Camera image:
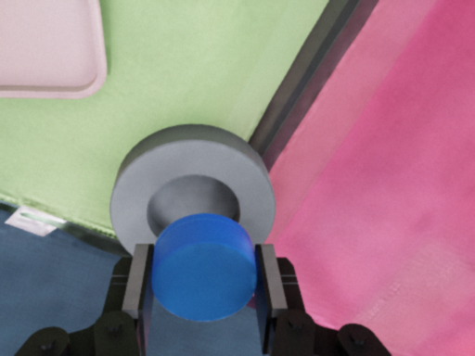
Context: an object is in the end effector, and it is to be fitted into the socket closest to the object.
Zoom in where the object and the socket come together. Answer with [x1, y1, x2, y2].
[120, 170, 300, 350]
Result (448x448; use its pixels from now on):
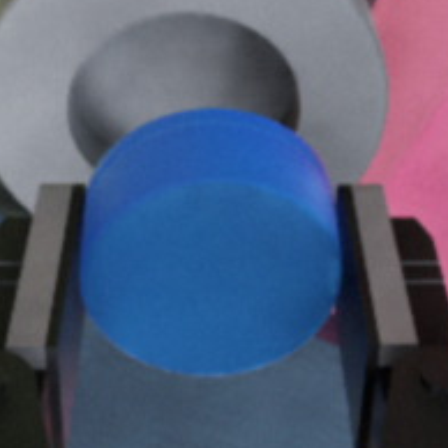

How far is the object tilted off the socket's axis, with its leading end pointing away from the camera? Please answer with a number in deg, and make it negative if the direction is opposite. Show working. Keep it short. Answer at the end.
If it were straight, the object would be seen about 39° from end-on
It's seen about 39° from end-on
Its back end leans 39 - 39 = 0°
So: 0

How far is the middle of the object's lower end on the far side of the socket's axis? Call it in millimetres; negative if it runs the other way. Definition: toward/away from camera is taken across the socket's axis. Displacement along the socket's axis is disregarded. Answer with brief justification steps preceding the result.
Leading end at (210, 206), socket at (185, 112)
Gap along the axis ≈ 30.3 mm
Pushed straight in, it lands at (206, 102)
Its miss has a component of 9.6 px towards the camera
Scale that way ≈ 4.43 px/mm
Offset = 9.6 / 4.43 = 2.2 mm
So: -2.2
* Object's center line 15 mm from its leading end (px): (211, 269)
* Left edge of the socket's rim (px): (66, 115)
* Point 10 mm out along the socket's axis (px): (185, 144)
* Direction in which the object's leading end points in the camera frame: [-0.08, -0.50, 0.86]
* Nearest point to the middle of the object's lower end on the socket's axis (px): (186, 217)
